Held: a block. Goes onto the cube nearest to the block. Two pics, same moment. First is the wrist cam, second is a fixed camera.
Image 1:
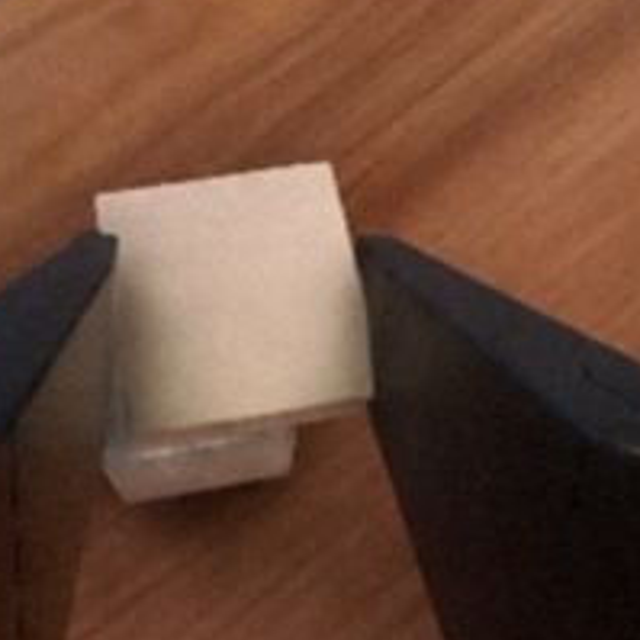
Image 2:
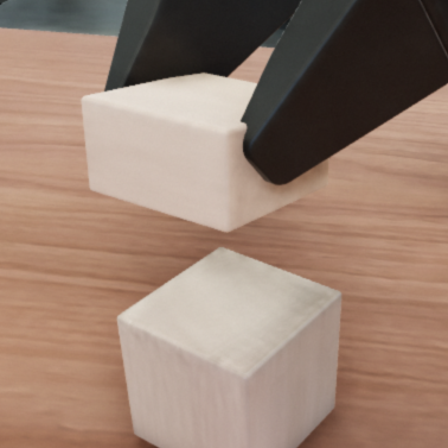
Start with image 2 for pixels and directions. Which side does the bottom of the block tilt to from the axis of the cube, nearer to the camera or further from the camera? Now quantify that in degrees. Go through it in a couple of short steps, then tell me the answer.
Bottom at [212, 188]
10 mm back along its center line: [211, 130]
If it were straight, that would be at [209, 133]
The difference has a component of 3.6 px further from the camera
At about 2.52 px/mm, that's 3.6 / 2.52 = 1.4 mm
Its upper end leans asin(1.4 / 10) = 8° that way, so its bottom points nearer to the camera
Answer: Nearer, 8°

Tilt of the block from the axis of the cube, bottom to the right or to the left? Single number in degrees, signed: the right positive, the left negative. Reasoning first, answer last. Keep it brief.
Bottom at [212, 188]
10 mm back along its center line: [211, 130]
If it were straight, that would be at [209, 133]
The difference has a component of 2.6 px to the right
At about 6.22 px/mm, that's 2.6 / 6.22 = 0.4 mm
Its upper end leans asin(0.4 / 10) = 2° that way, so its bottom points to the left
Answer: -2

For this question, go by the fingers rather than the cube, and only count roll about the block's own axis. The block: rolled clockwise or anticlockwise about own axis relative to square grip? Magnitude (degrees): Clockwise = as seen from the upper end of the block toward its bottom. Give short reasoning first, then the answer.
Across its bottom, its midline runs from [148, 170] to [282, 208]
Square in the fingers, that would run from [159, 167] to [272, 212]
So it's rolled about 10° anticlockwise
Answer: Anticlockwise, 10°

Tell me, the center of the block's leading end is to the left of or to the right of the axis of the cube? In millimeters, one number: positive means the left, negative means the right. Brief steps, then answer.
Bottom at [212, 188], cube at [232, 302]
Gap along the axis ≈ 19.3 mm
Pushed straight on, it lands at [218, 283]
Its miss has a component of 13.1 px to the left
Scale that way ≈ 5.59 px/mm
Offset = 13.1 / 5.59 = 2.3 mm
Answer: 2.3

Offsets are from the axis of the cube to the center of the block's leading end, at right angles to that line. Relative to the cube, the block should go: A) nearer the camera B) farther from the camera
A

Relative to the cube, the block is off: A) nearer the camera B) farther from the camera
B
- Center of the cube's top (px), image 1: [183, 352]
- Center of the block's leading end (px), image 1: [225, 321]
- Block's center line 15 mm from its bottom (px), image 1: [235, 291]
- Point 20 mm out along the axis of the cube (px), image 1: [176, 303]
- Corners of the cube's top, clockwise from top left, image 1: [78, 278], [258, 249], [300, 435], [99, 468]
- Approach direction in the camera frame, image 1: [0.07, 0.50, 0.86]
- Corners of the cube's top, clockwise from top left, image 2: [113, 314], [222, 242], [344, 291], [245, 377]
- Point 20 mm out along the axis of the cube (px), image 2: [227, 202]
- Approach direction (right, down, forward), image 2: [-0.04, 0.81, 0.59]
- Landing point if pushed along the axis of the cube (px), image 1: [226, 366]

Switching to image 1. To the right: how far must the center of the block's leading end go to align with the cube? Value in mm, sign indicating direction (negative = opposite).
-6.1

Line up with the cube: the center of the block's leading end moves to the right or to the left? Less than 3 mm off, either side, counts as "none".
Left

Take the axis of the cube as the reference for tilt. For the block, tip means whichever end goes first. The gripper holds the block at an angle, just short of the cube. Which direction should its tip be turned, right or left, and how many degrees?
Right, 4 degrees

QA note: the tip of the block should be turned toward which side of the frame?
Right
